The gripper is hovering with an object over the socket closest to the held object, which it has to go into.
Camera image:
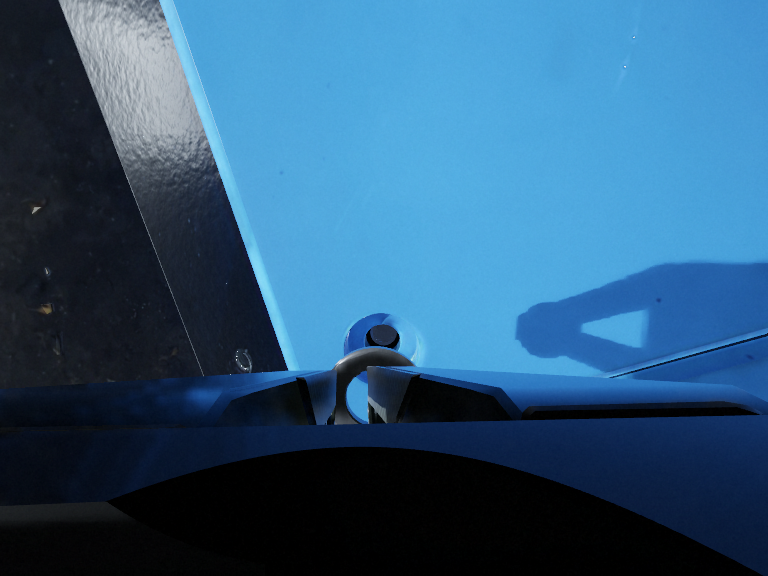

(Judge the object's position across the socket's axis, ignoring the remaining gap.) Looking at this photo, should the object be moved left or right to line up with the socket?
It should be moved right.

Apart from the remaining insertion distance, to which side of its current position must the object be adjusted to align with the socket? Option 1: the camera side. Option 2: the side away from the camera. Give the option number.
2

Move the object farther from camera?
Yes
